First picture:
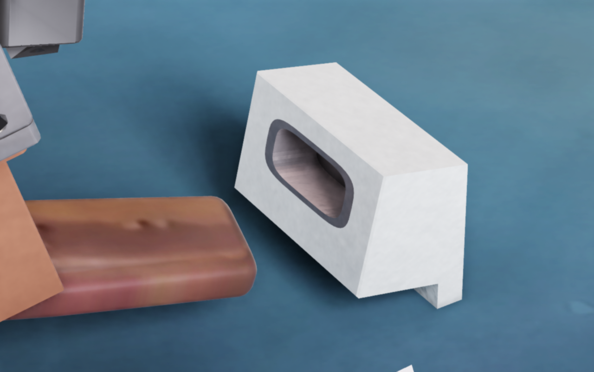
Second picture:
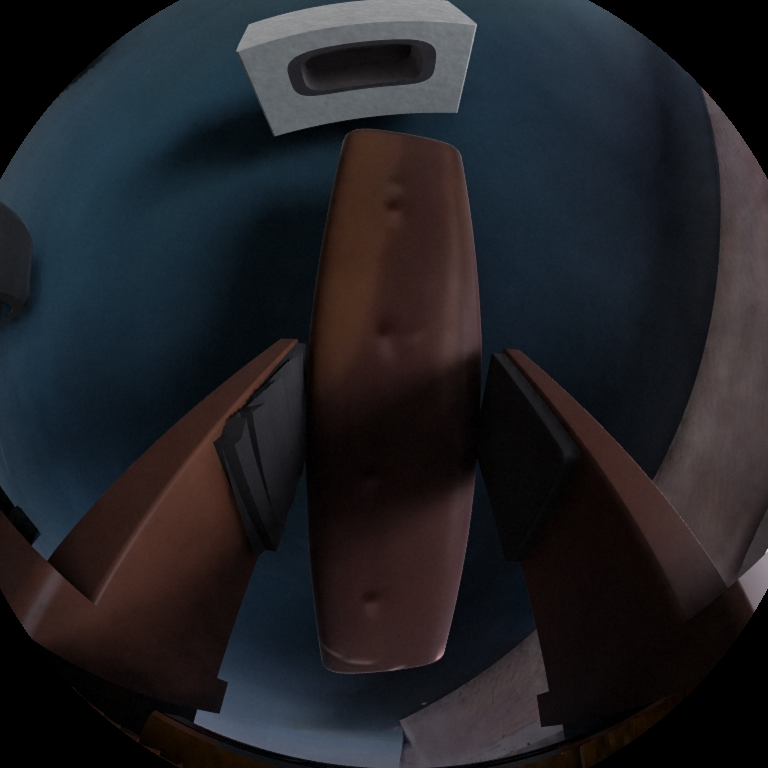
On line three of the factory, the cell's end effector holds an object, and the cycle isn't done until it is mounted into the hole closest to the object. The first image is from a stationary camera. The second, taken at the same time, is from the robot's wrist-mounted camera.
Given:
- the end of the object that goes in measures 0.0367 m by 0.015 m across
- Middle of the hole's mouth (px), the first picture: [308, 172]
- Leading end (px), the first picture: [240, 245]
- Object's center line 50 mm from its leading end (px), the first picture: [81, 254]
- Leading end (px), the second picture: [402, 143]
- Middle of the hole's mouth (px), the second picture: [363, 66]
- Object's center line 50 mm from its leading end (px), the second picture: [398, 288]
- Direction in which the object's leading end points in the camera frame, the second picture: [0.04, -1.00, 0.01]
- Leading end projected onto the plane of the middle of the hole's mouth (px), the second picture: [387, 101]
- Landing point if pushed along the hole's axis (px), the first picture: [311, 233]
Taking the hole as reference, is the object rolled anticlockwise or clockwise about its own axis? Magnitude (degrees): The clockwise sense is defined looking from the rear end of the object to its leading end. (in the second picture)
Clockwise, 11 degrees
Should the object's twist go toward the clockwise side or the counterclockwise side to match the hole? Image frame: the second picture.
counterclockwise
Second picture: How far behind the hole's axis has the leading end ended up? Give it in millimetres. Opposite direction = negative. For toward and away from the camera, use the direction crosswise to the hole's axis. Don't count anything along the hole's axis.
18.2
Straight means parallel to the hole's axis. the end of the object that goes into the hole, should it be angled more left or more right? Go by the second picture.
left
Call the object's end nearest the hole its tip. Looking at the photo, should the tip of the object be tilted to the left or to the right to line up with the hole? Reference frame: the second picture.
To the left.
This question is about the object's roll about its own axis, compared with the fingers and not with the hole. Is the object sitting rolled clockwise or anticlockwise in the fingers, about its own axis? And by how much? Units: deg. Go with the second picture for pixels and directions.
Clockwise, 12 degrees
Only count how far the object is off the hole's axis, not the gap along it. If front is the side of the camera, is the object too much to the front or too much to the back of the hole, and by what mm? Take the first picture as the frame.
Too much to the back, 3.1 mm.
